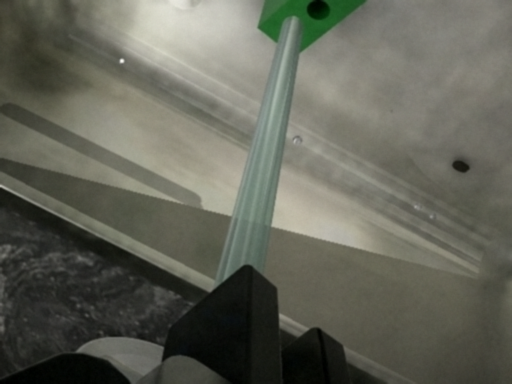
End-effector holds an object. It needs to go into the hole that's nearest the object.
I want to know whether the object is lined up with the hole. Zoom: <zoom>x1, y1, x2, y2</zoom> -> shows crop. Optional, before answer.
<zoom>240, 0, 380, 140</zoom>
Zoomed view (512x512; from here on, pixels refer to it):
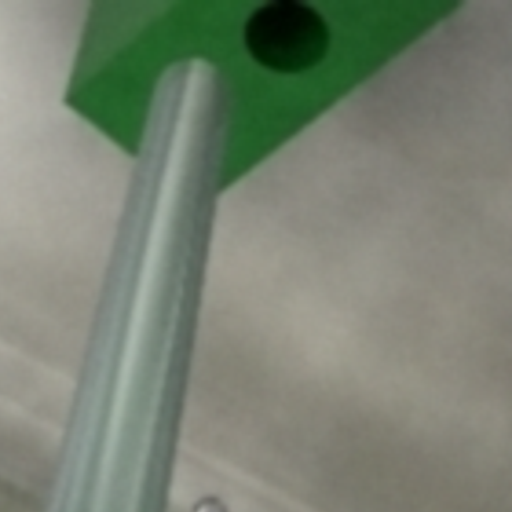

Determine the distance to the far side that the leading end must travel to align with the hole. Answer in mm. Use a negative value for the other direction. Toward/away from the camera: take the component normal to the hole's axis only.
3.7

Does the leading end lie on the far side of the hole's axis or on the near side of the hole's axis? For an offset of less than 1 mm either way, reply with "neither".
Near side

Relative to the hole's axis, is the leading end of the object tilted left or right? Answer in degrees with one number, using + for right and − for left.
-1

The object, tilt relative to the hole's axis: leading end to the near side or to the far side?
Far side
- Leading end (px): (193, 98)
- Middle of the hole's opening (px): (287, 37)
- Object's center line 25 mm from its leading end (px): (178, 167)
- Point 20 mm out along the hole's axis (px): (268, 135)
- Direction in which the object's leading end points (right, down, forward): [0.12, -0.54, 0.83]
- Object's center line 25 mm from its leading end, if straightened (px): (163, 233)
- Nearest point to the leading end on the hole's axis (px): (268, 137)
